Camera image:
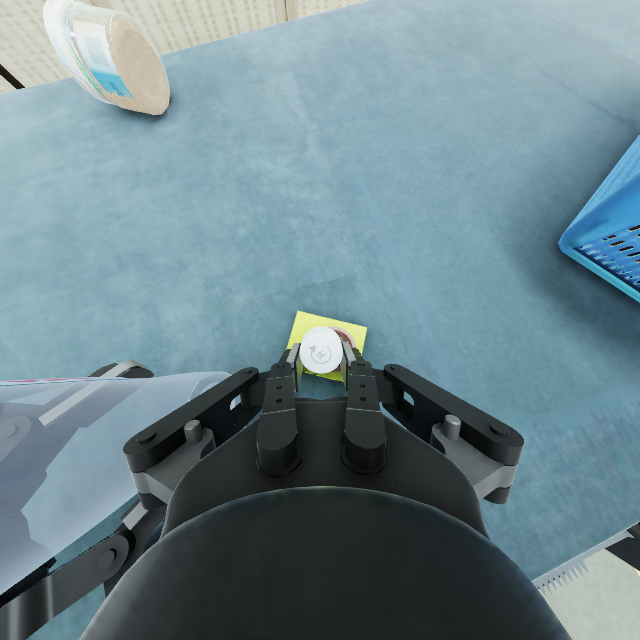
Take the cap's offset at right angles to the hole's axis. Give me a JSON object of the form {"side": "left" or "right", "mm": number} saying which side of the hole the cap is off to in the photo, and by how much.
{"side": "left", "mm": 11}
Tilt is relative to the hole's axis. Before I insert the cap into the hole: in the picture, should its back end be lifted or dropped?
Lifted
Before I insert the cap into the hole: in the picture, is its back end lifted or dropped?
Dropped
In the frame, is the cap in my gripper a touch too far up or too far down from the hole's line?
up
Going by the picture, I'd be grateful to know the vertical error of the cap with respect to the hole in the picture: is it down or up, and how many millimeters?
Up, 2 mm
